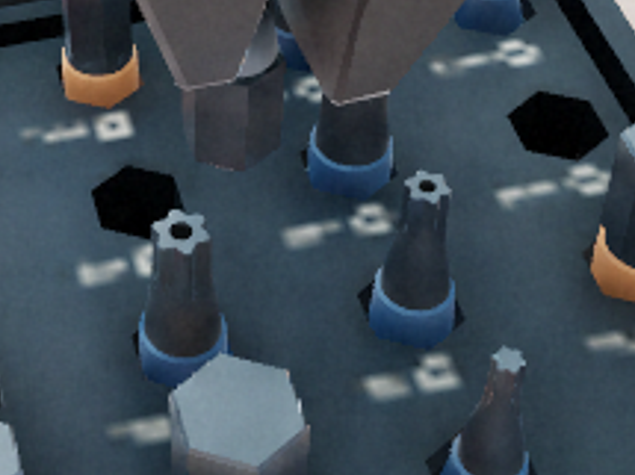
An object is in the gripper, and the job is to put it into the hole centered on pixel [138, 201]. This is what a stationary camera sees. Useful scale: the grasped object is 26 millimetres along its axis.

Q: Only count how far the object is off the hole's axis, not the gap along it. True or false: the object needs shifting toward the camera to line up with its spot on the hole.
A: False

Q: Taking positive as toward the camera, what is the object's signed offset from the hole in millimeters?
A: +7.5 mm

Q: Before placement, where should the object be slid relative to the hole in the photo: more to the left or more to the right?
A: It should be slid more to the left.

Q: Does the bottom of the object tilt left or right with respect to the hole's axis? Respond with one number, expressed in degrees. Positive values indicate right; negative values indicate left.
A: -0.8

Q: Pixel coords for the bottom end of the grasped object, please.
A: (230, 140)

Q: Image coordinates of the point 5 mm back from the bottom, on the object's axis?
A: (231, 93)

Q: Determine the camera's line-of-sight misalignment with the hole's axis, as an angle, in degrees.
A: 39.8

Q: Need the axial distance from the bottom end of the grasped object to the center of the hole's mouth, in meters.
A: 0.0160

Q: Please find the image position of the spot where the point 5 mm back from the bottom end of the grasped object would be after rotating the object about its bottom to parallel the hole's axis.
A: (230, 94)

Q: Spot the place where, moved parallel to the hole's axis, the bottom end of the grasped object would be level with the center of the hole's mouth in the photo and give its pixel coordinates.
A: (229, 274)
